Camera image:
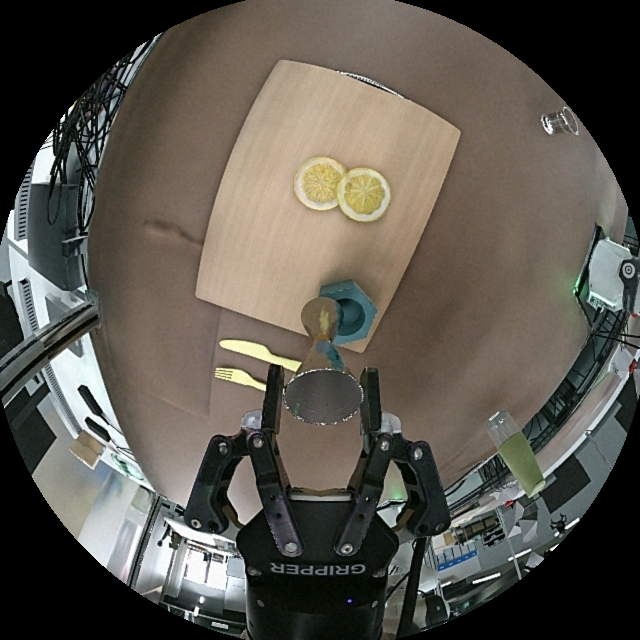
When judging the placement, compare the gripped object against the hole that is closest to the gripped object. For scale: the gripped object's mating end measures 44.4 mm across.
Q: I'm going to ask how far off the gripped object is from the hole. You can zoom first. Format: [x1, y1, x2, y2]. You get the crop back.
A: [230, 250, 430, 450]
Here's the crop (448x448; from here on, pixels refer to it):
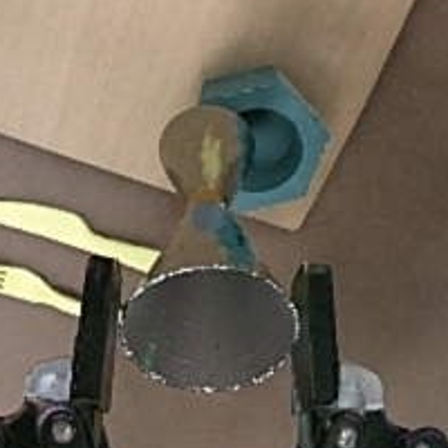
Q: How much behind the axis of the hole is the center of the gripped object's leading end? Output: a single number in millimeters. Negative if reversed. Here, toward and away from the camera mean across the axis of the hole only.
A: -9.7
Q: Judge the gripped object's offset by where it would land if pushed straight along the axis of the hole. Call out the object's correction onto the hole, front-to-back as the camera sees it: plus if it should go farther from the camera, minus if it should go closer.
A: +9.7 mm
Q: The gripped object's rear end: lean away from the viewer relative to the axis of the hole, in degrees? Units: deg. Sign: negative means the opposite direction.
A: 0
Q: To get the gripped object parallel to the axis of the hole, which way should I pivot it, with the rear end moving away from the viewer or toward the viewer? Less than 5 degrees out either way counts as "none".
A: none
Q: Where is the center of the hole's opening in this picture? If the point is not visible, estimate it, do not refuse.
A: (257, 152)
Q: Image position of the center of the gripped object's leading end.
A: (207, 151)
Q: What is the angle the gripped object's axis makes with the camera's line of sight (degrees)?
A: 25
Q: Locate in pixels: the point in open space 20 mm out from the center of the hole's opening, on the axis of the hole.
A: (262, 170)
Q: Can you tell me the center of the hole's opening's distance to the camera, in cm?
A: 24.6 cm
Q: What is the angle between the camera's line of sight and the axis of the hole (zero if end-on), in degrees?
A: 26
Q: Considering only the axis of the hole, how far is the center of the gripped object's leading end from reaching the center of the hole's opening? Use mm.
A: Can't tell exactly from this far: about 0 to 21 mm. A closer look would help.
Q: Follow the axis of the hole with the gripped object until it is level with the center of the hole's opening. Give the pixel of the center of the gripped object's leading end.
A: (206, 140)
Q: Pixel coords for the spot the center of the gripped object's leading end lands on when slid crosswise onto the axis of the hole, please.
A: (260, 163)
